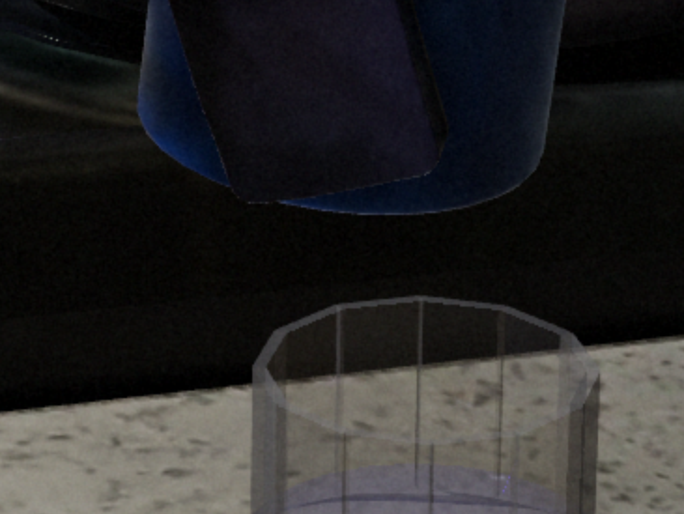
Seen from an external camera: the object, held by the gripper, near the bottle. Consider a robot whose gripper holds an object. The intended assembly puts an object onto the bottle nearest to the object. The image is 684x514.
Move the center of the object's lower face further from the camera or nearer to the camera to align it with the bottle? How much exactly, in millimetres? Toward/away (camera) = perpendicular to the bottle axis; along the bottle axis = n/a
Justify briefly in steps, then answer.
Bottom at x=338, y=136, bottle at x=425, y=368
Gap along the axis ≈ 26.7 mm
Pushed straight on, it lands at x=334, y=371
Its miss has a component of 4.3 px nearer to the camera
Scale that way ≈ 4.11 px/mm
Offset = 4.3 / 4.11 = 1.0 mm
Answer: further, 1.0 mm

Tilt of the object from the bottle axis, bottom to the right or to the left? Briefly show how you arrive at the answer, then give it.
Bottom at x=338, y=136
10 mm back along its center line: x=350, y=46
If it were straight, that would be at x=339, y=45
The difference has a component of 10.3 px to the right
At about 9.82 px/mm, that's 10.3 / 9.82 = 1.0 mm
Its upper end leans asin(1.0 / 10) = 6° that way, so its bottom points to the left
Answer: left

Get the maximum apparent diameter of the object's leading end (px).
406 px

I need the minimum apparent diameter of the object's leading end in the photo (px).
155 px

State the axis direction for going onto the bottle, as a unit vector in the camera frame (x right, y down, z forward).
[0.00, 0.92, 0.39]

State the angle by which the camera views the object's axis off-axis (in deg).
67°

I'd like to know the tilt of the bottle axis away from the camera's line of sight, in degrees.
65°

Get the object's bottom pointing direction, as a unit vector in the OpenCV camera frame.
[-0.10, 0.92, 0.39]
